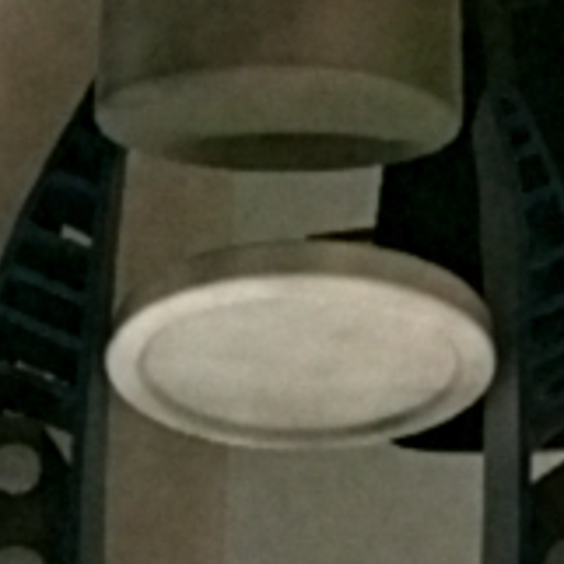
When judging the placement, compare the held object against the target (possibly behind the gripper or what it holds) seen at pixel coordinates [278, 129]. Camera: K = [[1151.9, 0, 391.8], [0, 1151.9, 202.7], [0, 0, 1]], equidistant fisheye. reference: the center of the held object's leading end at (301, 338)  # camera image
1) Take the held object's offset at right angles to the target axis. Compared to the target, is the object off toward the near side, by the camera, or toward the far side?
Toward the far side, 10.3 mm.
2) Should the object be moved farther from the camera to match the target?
No
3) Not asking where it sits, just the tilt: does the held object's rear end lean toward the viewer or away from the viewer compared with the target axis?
Toward
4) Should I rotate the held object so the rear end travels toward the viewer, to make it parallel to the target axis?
No
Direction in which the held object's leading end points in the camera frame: [-0.03, -0.83, 0.56]
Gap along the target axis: 20.8 mm
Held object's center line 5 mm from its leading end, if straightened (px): (301, 383)
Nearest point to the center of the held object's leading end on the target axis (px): (275, 327)
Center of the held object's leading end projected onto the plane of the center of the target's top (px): (302, 155)
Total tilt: 21.8 degrees
